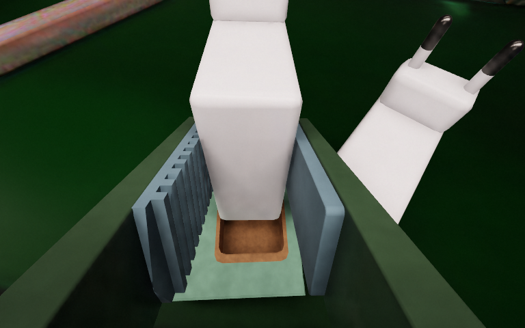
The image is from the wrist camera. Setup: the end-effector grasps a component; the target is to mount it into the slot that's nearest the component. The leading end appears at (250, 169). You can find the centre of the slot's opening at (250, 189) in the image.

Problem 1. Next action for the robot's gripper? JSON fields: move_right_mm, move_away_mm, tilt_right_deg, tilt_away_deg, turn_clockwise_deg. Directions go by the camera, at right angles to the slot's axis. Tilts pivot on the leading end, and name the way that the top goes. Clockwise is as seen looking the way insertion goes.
{"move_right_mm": -0.3, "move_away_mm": -9.1, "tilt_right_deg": -1, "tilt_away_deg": -9, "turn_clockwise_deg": -1}
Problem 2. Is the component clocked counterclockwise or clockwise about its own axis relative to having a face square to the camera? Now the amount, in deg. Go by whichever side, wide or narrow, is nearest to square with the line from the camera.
Clockwise, 1°
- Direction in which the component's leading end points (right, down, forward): [-0.03, 0.63, 0.78]
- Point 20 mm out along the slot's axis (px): (249, 170)
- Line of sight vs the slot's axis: 24°
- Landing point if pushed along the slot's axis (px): (250, 173)
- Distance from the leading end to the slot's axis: 9 mm
